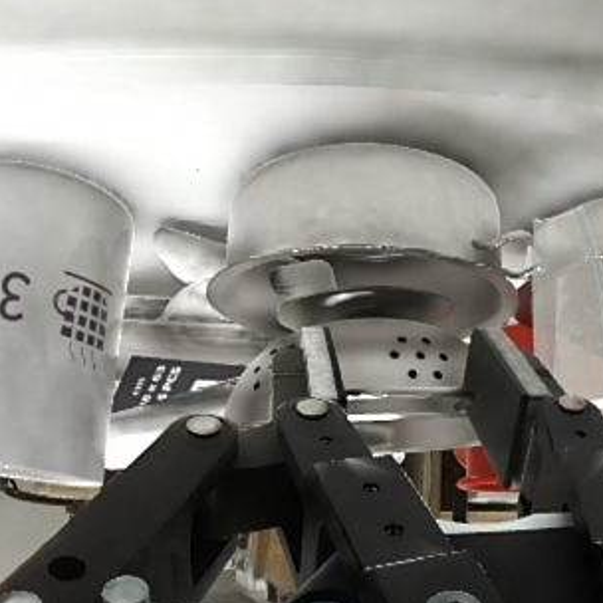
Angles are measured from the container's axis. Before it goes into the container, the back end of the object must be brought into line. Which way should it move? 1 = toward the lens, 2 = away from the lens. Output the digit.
1
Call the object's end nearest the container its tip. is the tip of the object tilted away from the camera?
no
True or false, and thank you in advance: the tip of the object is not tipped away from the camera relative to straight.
True
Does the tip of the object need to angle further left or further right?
Further right
